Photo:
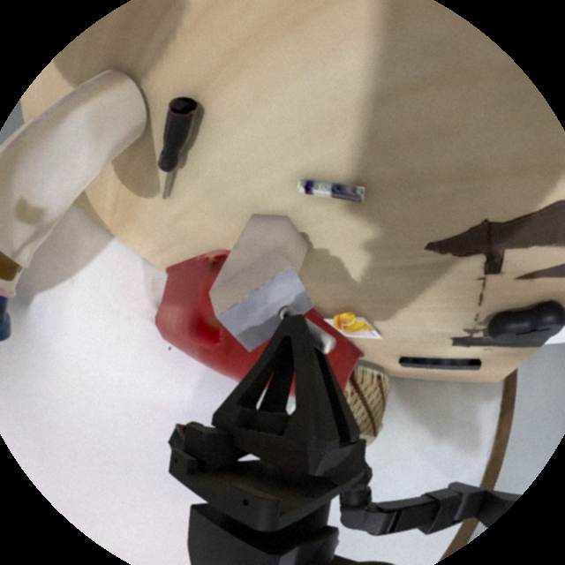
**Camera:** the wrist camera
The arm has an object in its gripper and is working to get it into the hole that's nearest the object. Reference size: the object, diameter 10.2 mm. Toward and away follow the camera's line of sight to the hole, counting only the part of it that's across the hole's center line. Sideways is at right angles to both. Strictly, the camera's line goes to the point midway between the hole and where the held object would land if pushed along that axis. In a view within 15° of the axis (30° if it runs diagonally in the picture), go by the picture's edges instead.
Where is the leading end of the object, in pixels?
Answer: [285, 312]

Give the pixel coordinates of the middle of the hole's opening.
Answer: [285, 312]

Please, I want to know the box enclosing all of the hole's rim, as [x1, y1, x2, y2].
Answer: [277, 305, 292, 319]

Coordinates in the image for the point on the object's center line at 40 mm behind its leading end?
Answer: [325, 342]

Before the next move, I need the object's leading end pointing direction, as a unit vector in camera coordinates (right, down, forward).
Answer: [-0.55, -0.34, 0.76]

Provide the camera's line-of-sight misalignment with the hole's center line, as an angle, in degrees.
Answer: 42°

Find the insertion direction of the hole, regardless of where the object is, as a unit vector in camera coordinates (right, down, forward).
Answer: [-0.41, -0.41, 0.82]

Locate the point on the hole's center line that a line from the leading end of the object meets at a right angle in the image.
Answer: [285, 312]

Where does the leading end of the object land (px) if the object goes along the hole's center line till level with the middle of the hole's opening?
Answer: [285, 312]

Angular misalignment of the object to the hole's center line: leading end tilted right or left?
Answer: left

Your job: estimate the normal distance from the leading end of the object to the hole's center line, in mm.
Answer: 0.5 mm
